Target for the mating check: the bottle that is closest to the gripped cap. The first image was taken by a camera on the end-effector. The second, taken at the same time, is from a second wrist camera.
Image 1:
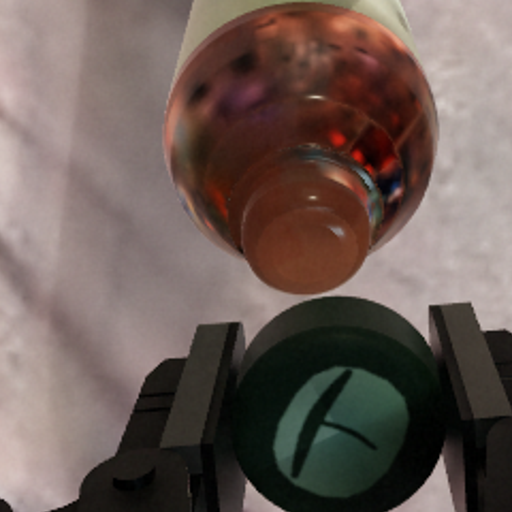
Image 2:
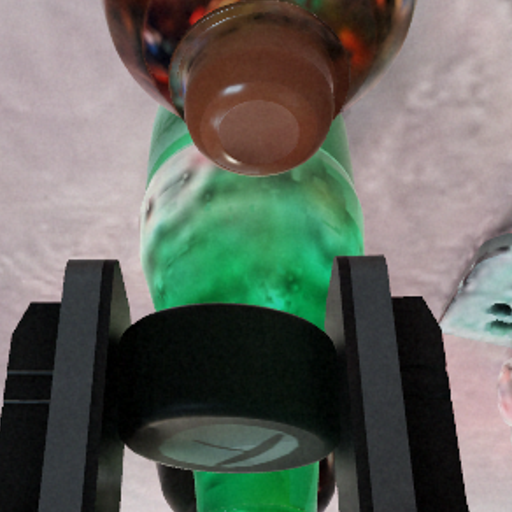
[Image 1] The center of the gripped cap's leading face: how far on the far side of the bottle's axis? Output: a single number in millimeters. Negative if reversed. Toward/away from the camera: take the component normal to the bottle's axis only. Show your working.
Image 1: leading end at (340, 382), bottle at (307, 253)
Image 2: leading end at (227, 342), bottle at (259, 133)
Let g be the gap along the axis, d the offset away from image 1's camera, and s the offset to the right in image 1
s ≈ 4.7 mm
In image 1 it looks 19.9 mm out along the axis: 0.56 g + 0.83 d - 0.02 s = 19.9
In image 2 it looks 29.4 mm out along the axis: 0.62 g - 0.78 d - 0.04 s = 29.4
Solving: g = 42.2 mm, d = -4.4 mm
Answer: -4.4
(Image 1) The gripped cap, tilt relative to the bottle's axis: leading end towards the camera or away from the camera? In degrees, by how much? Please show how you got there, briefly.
Leading end at (340, 382)
10 mm back along its center line: (341, 414)
If it were straight, that would be at (343, 430)
The difference has a component of 14.3 px towards the camera
At about 5.31 px/mm, that's 14.3 / 5.31 = 2.7 mm
Its back end leans asin(2.7 / 10) = 16° that way, so its leading end points away from the camera
Answer: Away, 16°
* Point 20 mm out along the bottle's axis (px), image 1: (309, 318)
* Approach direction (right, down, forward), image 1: [-0.11, -0.39, 0.91]
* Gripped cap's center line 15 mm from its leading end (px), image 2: (227, 443)
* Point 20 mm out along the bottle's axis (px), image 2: (259, 214)
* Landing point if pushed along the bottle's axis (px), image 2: (231, 152)
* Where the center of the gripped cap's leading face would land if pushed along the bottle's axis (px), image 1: (330, 233)
